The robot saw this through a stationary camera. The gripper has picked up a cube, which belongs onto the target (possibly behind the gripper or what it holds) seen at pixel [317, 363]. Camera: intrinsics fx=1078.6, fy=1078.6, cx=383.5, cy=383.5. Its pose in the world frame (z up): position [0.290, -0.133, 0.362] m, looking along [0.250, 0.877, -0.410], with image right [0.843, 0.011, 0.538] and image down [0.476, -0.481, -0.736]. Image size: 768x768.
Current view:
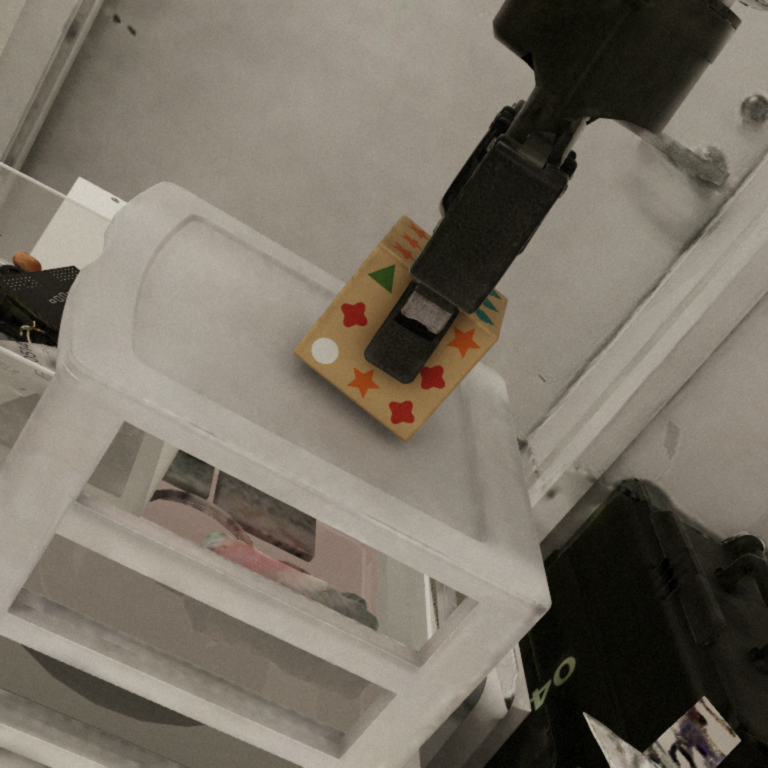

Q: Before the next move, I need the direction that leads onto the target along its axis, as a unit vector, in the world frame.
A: [0.00, 0.00, -1.00]
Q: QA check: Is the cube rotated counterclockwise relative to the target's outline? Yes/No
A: No
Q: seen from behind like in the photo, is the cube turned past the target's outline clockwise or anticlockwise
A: clockwise
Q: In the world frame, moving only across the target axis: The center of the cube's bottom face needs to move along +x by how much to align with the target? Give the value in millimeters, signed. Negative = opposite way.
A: -19.3
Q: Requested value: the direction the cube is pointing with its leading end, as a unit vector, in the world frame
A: [-0.08, -0.03, -1.00]
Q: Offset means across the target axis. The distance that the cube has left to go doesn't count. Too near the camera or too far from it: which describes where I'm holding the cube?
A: Too far from it.
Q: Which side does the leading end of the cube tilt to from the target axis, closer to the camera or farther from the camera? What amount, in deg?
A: closer, 3°
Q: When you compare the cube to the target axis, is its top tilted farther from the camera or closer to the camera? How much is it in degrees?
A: farther, 3°
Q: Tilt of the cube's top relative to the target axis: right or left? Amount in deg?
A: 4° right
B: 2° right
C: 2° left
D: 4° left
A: A
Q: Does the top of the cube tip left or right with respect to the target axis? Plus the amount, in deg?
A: right, 4°
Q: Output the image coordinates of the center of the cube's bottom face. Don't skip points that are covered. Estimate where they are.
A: (362, 375)
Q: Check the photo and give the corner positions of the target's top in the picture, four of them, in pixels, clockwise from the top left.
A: (176, 207), (462, 371), (487, 549), (108, 352)
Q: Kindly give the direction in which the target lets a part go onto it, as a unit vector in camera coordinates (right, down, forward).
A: [-0.54, 0.74, 0.41]
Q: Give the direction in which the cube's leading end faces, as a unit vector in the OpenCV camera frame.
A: [-0.60, 0.71, 0.36]
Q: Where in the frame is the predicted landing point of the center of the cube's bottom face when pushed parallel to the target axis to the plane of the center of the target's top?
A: (357, 382)
